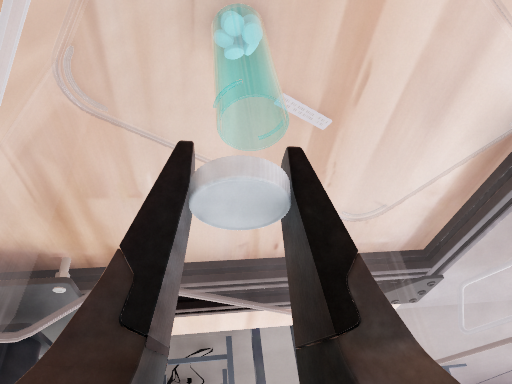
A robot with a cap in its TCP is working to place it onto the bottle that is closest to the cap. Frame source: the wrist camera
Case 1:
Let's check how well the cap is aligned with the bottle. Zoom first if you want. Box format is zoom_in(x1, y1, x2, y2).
zoom_in(120, 60, 320, 260)
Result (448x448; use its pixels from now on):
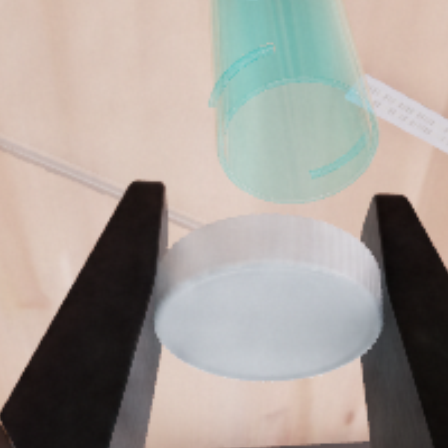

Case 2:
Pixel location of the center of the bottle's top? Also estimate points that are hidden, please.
[298, 145]

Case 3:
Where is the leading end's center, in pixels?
[268, 282]

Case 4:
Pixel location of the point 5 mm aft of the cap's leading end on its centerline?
[269, 318]

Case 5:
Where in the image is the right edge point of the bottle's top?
[380, 134]

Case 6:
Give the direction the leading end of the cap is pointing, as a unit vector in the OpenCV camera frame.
[-0.03, -0.83, 0.56]

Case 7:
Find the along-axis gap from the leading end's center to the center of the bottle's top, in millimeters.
25 mm

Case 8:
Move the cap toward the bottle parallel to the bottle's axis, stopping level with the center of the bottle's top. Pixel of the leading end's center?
[253, 146]

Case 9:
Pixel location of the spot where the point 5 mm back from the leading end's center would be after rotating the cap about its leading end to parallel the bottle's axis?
[272, 315]

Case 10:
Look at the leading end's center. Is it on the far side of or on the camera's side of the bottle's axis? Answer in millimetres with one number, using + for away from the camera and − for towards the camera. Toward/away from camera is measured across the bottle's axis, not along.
-1

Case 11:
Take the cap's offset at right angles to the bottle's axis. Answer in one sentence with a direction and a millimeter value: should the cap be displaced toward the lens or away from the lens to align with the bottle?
It should be displaced 1 mm away from the lens.

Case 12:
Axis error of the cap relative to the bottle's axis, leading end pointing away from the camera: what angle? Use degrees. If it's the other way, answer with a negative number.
-5

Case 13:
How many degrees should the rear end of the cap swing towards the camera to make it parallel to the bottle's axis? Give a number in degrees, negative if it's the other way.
5

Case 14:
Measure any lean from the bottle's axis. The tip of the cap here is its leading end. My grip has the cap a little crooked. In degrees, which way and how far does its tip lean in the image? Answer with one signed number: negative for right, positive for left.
-5°

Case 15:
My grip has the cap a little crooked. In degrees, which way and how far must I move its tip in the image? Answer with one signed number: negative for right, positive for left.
5°

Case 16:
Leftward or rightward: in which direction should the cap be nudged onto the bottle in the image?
Rightward

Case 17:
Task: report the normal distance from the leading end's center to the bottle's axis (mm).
6 mm
